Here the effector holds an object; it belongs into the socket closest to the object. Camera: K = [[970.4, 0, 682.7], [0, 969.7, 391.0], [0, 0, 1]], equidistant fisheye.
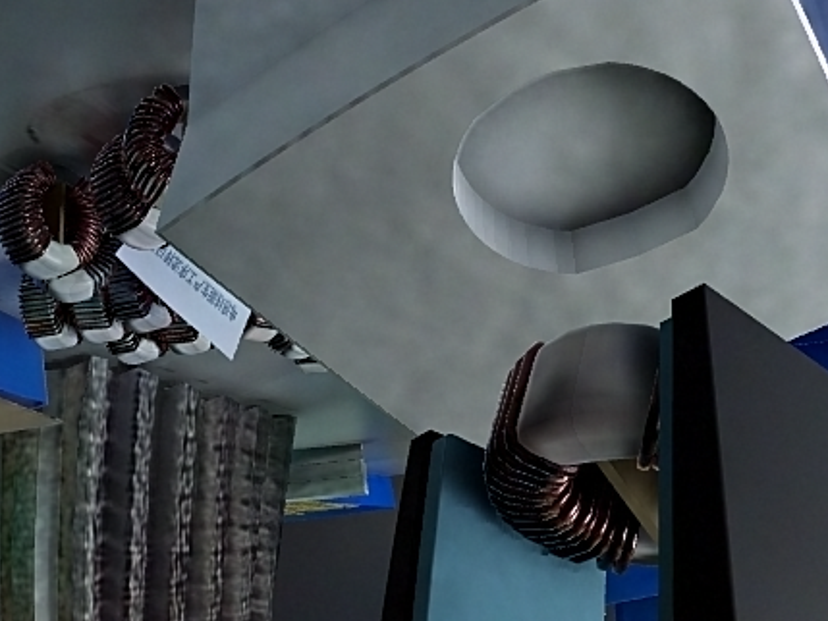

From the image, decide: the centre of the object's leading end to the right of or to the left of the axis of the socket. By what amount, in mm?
right, 2 mm
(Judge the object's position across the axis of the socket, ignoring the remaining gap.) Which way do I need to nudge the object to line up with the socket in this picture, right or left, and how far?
Left, 2 mm
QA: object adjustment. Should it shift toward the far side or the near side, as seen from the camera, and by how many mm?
Near side, 5 mm
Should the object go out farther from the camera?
No
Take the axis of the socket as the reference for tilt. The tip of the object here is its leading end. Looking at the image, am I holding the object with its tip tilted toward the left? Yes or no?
No
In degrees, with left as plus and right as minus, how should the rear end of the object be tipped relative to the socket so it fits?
-15°
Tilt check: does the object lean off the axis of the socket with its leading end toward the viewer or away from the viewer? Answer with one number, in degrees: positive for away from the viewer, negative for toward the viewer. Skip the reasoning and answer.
+2
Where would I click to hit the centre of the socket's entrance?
(592, 177)
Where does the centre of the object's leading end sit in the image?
(649, 401)
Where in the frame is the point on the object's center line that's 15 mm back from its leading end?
(634, 502)
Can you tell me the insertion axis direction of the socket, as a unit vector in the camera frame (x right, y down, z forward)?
[-0.17, -0.79, 0.59]
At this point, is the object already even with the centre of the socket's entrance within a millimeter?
no
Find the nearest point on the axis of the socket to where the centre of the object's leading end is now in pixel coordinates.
(626, 382)
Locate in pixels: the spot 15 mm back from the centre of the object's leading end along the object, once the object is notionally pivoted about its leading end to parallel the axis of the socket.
(668, 502)
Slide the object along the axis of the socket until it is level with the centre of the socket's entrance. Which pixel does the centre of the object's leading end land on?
(612, 198)
